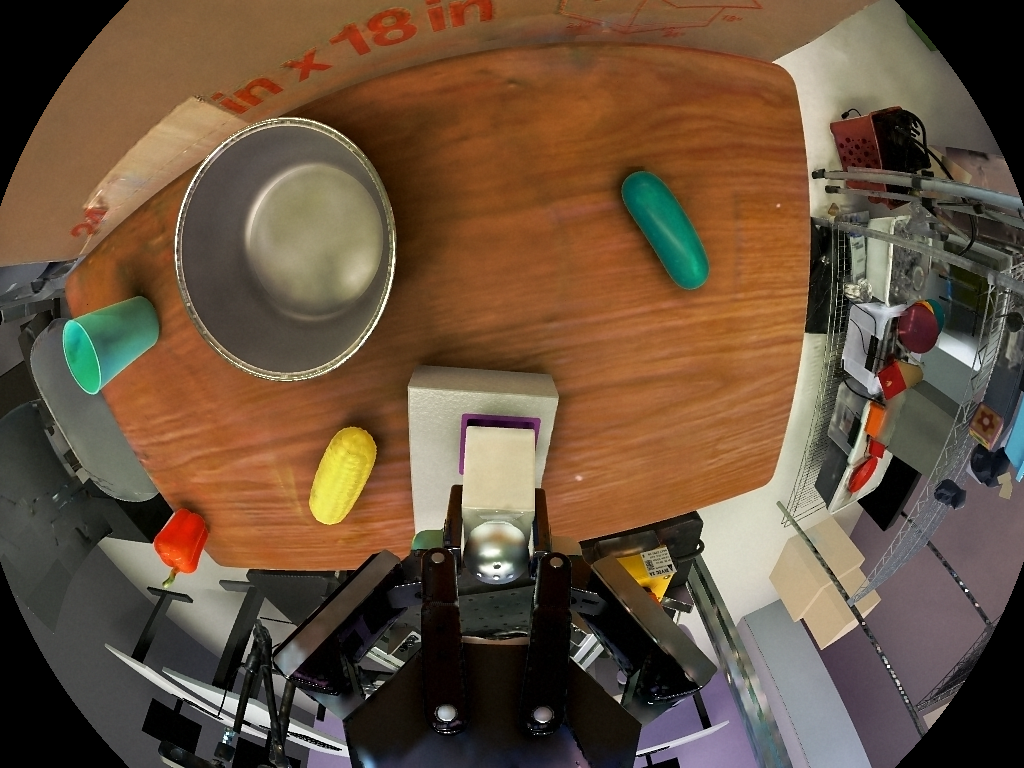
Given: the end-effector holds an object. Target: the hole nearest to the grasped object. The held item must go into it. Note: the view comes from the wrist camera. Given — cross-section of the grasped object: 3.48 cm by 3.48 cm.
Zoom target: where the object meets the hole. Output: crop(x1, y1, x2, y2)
crop(400, 330, 650, 580)
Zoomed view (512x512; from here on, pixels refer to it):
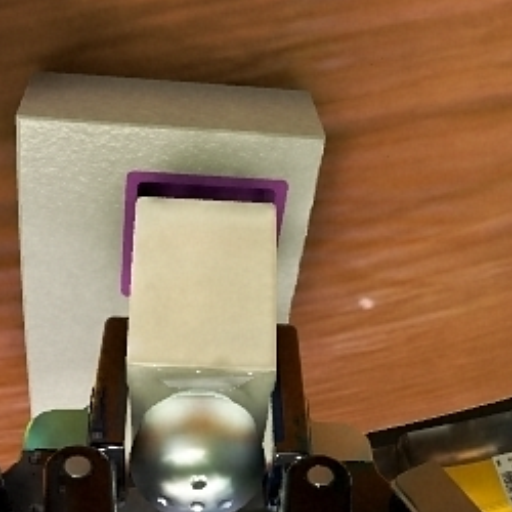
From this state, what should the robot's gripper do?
Tilt the object's rear end 3° right, pivoting on its leading end. Roll it 3° clockwise, as seen from its rear end. Shift the object 2 mm farther from the camera. Then slide it straight in.
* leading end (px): (203, 255)
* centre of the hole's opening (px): (201, 241)
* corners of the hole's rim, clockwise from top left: (137, 181), (276, 189), (258, 294), (131, 288)
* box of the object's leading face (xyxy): [136, 194, 276, 308]
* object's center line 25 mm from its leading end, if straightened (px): (207, 319)
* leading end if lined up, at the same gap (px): (202, 261)
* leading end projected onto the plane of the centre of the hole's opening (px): (201, 235)
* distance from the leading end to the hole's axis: 2 mm
